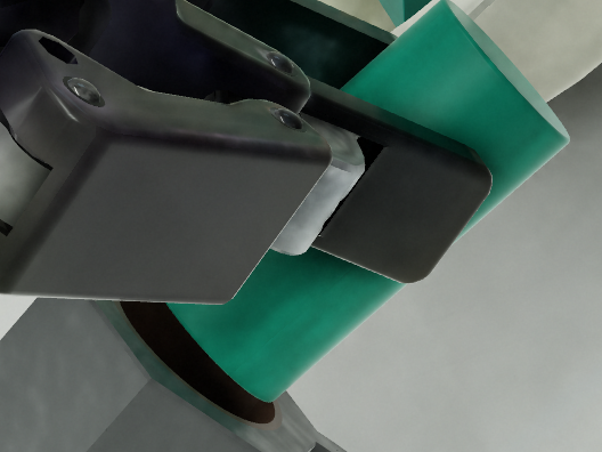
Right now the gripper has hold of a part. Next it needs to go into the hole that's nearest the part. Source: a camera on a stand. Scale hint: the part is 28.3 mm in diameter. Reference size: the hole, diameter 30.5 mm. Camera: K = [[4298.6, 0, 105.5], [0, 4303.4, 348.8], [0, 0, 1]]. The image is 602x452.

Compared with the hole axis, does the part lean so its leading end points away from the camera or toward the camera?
toward
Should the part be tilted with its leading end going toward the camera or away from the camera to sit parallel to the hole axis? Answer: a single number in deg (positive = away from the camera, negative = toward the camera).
6.4
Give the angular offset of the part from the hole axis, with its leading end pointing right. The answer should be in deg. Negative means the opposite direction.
-7.1
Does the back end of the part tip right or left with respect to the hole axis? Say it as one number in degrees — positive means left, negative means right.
-7.1
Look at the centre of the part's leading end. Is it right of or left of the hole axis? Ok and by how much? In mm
left, 0.7 mm
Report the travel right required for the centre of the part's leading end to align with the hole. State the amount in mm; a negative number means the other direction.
0.7
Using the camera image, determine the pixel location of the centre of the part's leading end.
(208, 332)
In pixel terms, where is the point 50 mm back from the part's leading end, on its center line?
(459, 111)
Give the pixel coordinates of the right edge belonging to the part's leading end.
(271, 403)
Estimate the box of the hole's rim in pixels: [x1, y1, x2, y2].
[118, 282, 275, 423]
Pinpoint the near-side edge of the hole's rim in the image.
(177, 374)
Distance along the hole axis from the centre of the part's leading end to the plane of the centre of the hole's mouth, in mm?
3.6 mm
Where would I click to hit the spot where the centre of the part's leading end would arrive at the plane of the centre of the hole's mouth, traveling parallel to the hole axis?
(193, 349)
